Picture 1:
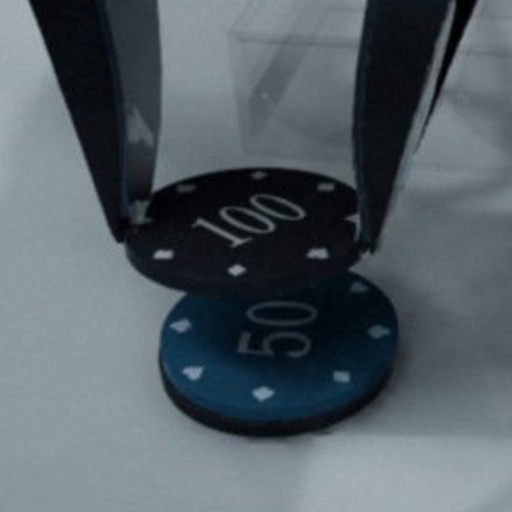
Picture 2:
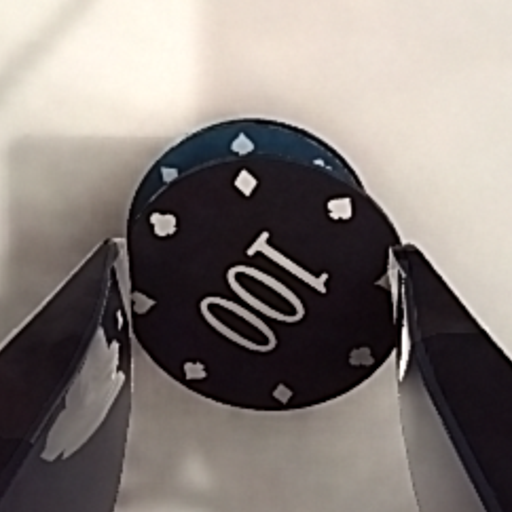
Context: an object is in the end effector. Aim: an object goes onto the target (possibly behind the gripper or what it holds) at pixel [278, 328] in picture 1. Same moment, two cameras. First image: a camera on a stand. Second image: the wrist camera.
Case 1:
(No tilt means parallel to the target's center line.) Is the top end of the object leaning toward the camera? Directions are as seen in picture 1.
No
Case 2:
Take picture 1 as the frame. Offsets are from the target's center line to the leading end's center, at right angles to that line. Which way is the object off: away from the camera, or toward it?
away
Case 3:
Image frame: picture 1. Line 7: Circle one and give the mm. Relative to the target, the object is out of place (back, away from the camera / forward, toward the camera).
Back, away from the camera, 2 mm
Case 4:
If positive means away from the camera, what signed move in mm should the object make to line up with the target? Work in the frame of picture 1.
-2 mm
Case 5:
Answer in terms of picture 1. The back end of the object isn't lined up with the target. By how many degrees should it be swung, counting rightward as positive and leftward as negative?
-2°
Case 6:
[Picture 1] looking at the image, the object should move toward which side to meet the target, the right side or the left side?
the right side
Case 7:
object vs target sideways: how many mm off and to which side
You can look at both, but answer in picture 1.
3 mm, left
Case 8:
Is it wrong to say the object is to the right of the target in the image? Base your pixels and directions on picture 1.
Yes
